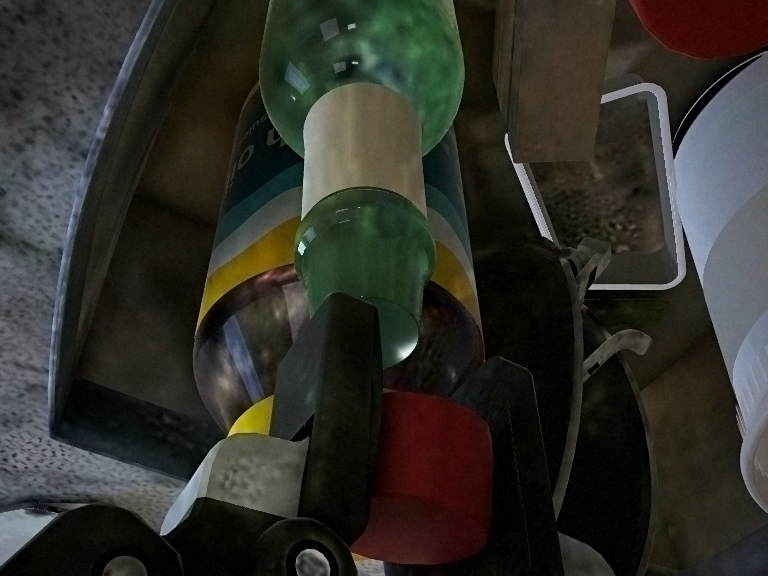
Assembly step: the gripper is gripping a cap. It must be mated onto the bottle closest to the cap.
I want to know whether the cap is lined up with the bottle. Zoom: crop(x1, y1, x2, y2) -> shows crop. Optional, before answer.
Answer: crop(210, 206, 580, 576)
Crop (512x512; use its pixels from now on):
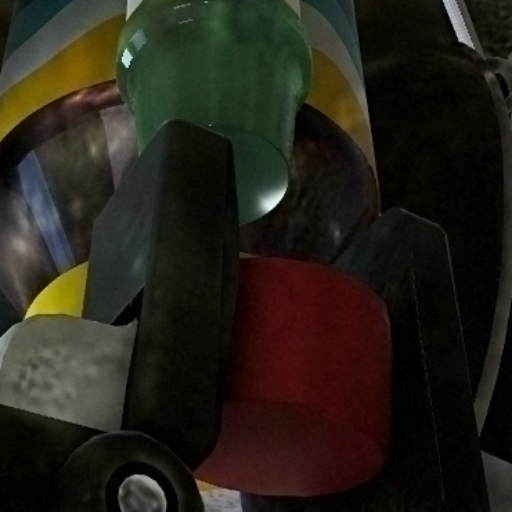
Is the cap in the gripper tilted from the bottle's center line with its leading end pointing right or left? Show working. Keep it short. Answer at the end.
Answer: Leading end at [277, 315]
10 mm back along its center line: [268, 406]
If it were straight, that would be at [282, 399]
The difference has a component of 13.7 px left
At about 10.29 px/mm, that's 13.7 / 10.29 = 1.3 mm
Its tail end leans asin(1.3 / 10) = 7° that way, so its leading end points right
Answer: Right
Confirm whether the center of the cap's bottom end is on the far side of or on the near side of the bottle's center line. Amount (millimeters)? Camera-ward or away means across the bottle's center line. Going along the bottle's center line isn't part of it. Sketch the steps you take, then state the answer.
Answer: Leading end at [277, 315], bottle at [215, 179]
Gap along the axis ≈ 21.6 mm
Pushed straight on, it lands at [269, 164]
Its miss has a component of 13.3 px to the near side
Scale that way ≈ 5.92 px/mm
Offset = 13.3 / 5.92 = 2.2 mm
Answer: 2.2 mm to the near side
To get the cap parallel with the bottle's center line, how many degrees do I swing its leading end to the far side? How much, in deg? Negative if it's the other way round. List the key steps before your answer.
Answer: Leading end at [277, 315]
10 mm back along its center line: [268, 406]
If it were straight, that would be at [282, 399]
The difference has a component of 8.4 px to the far side
At about 5.75 px/mm, that's 8.4 / 5.75 = 1.5 mm
Its tail end leans asin(1.5 / 10) = 9° that way, so its leading end points to the near side
Answer: 9
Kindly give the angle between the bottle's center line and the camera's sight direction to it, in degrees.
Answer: 46
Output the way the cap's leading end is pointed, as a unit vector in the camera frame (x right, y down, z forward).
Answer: [0.11, -0.78, 0.61]
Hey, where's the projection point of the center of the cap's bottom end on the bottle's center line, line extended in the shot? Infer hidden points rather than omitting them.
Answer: [217, 330]
